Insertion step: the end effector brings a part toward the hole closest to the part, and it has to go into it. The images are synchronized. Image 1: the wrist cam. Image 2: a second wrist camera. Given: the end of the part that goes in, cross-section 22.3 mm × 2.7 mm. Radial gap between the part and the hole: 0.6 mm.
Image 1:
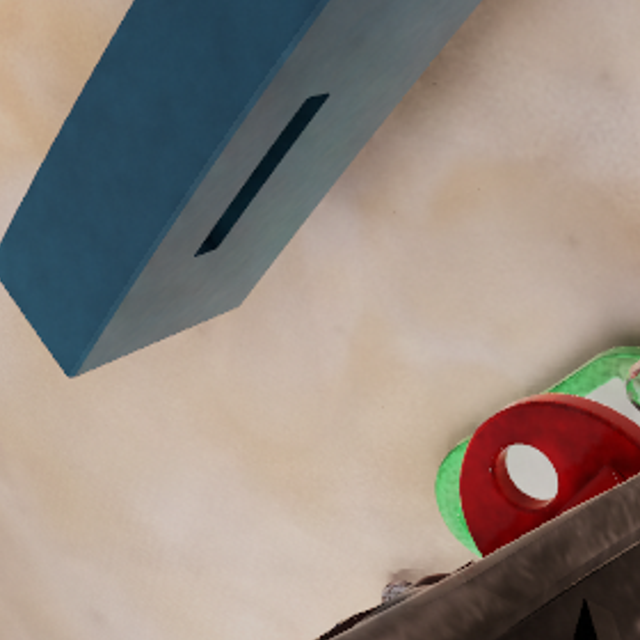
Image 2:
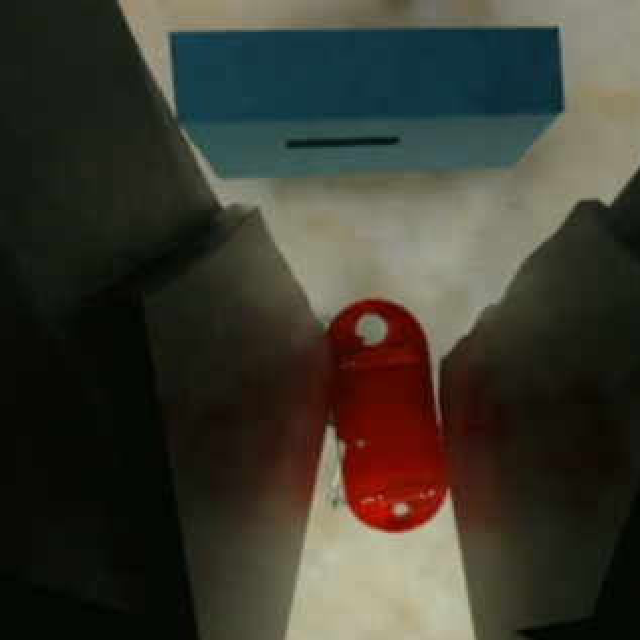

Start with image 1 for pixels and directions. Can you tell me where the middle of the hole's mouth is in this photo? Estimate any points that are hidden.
[258, 178]

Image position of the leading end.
[483, 423]

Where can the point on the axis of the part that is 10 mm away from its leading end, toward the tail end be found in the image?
[559, 500]

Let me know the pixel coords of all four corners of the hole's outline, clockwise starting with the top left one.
[307, 97], [332, 92], [217, 249], [192, 257]

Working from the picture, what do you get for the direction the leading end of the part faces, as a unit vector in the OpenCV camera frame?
[-0.71, -0.68, 0.19]

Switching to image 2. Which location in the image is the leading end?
[366, 299]

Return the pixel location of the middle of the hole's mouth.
[342, 142]

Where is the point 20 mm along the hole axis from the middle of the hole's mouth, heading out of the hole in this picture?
[350, 239]

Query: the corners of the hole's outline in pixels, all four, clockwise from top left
[283, 140], [399, 136], [398, 144], [286, 148]

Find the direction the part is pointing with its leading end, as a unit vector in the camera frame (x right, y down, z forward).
[-0.16, -0.99, -0.02]

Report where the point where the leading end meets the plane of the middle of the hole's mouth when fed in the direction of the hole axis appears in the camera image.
[354, 140]

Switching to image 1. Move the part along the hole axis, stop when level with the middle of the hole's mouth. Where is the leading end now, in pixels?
[262, 164]

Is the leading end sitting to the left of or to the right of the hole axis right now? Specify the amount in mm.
1.2 mm right

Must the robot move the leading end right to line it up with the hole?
No

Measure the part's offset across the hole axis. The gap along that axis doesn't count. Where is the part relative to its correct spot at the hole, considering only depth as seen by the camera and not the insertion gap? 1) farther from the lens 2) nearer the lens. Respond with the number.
2

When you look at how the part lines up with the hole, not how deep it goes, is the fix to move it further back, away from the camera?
Yes

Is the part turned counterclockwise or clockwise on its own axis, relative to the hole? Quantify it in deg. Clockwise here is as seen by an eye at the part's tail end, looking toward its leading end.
1° counterclockwise

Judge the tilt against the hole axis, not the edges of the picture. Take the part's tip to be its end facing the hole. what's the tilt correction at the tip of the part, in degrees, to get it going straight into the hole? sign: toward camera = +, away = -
+4°

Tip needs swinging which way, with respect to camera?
Toward the camera.

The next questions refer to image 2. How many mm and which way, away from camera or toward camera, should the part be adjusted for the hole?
1.1 mm away from the camera.

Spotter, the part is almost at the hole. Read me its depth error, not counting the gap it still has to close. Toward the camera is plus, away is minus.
+1.1 mm

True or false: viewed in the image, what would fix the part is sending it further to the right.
False

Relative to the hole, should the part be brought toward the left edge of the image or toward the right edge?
It should be brought toward the left edge.
